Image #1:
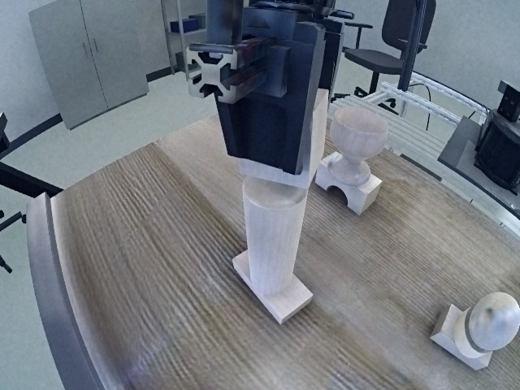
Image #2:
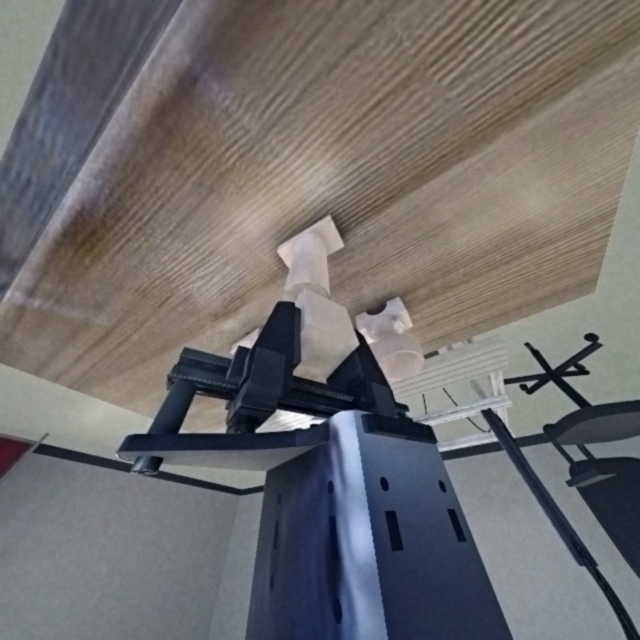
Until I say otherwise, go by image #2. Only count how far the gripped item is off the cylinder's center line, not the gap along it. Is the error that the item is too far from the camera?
Yes
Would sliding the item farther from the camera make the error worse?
Yes
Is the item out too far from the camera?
Yes
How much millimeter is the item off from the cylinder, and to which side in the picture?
4.4 mm to the right
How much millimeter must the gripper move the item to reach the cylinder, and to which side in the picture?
4.4 mm to the left
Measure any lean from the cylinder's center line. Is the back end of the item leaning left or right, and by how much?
Right, 5.5°
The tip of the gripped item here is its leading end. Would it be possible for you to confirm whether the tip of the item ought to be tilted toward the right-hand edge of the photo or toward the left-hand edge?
It ought to be tilted toward the right-hand edge.
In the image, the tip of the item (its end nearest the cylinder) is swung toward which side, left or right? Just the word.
left
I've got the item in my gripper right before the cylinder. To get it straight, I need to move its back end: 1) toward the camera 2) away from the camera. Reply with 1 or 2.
2
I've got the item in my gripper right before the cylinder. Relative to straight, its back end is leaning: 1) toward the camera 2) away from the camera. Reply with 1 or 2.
1
